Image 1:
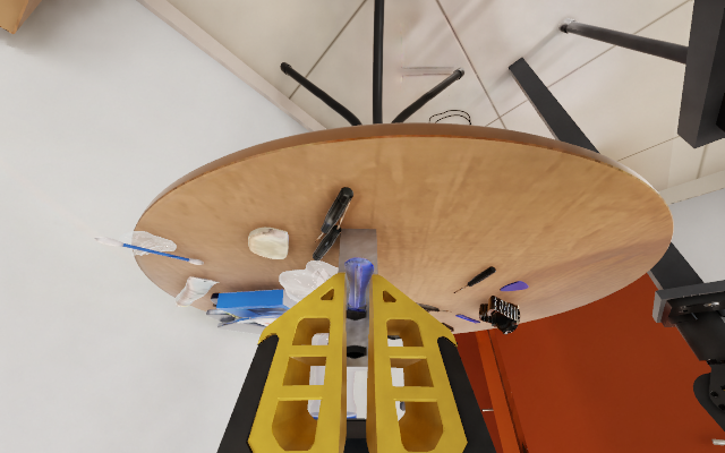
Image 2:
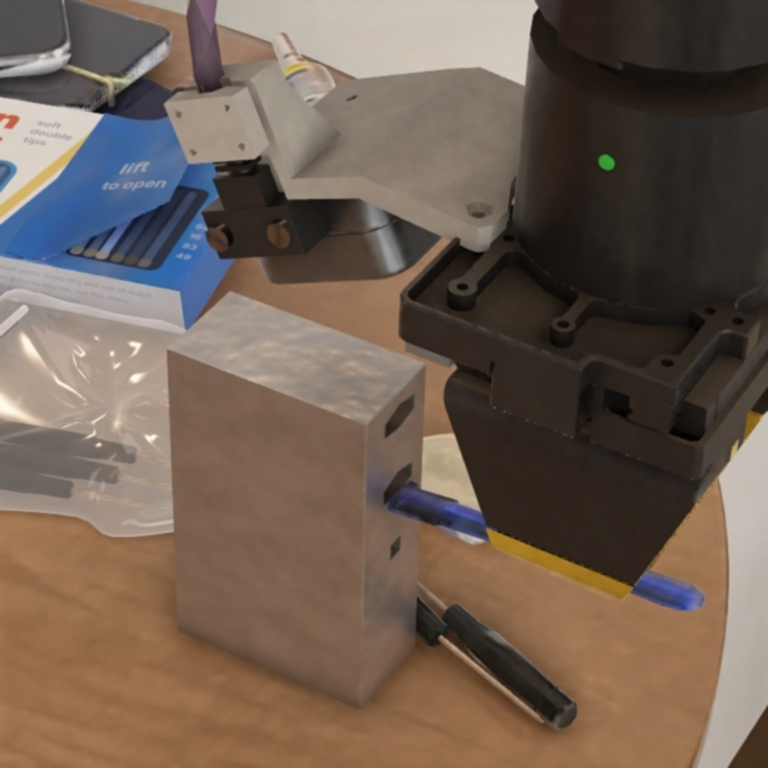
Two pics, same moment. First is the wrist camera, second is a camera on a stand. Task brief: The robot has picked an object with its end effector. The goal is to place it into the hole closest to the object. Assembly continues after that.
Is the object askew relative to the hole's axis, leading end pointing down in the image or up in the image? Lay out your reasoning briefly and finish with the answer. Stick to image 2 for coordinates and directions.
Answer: Leading end at (398, 495)
50 mm back along its center line: (584, 559)
If it were straight, that would be at (584, 568)
The difference has a component of 8.9 px up in the image
At about 4.31 px/mm, that's 8.9 / 4.31 = 2.1 mm
Its back end leans asin(2.1 / 50) = 2° that way, so its leading end points down in the image
So: down
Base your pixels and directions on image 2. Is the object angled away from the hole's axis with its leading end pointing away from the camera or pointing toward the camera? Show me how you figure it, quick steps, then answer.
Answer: Leading end at (398, 495)
50 mm back along its center line: (584, 559)
If it were straight, that would be at (584, 568)
The difference has a component of 2.7 px toward the camera
At about 1.28 px/mm, that's 2.7 / 1.28 = 2.1 mm
Its back end leans asin(2.1 / 50) = 2° that way, so its leading end points away from the camera
So: away
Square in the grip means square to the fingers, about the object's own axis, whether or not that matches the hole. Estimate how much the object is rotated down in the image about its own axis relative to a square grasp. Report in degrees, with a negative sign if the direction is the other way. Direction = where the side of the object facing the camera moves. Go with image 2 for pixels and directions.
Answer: -7
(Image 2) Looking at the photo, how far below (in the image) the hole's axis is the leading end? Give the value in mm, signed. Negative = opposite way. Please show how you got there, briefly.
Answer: Leading end at (398, 495), hole at (397, 483)
Gap along the axis ≈ 0.8 mm
Pushed straight in, it lands at (395, 494)
Its miss has a component of 11.1 px down in the image
Scale that way ≈ 4.16 px/mm
Offset = 11.1 / 4.16 = 2.7 mm
So: +2.7
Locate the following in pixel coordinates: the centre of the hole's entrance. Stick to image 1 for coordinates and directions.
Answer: (355, 314)
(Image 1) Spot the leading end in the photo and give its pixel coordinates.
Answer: (356, 309)
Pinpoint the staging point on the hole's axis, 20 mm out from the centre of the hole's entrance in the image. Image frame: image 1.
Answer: (355, 305)
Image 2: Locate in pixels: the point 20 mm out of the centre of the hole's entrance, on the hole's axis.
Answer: (470, 511)
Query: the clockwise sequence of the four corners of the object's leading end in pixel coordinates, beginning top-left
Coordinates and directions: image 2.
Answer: (386, 500), (410, 479), (409, 490), (386, 511)
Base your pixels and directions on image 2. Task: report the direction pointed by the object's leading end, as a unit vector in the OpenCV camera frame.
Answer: [-0.86, -0.28, 0.42]
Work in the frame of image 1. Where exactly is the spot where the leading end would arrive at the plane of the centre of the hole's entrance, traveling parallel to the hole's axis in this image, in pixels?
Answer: (356, 309)
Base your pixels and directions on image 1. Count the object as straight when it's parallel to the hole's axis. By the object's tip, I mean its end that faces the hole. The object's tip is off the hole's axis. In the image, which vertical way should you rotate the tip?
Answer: Down
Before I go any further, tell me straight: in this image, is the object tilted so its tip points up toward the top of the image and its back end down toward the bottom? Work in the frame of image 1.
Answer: Yes
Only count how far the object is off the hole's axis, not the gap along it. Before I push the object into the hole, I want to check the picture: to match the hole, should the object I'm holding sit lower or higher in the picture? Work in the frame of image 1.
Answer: lower
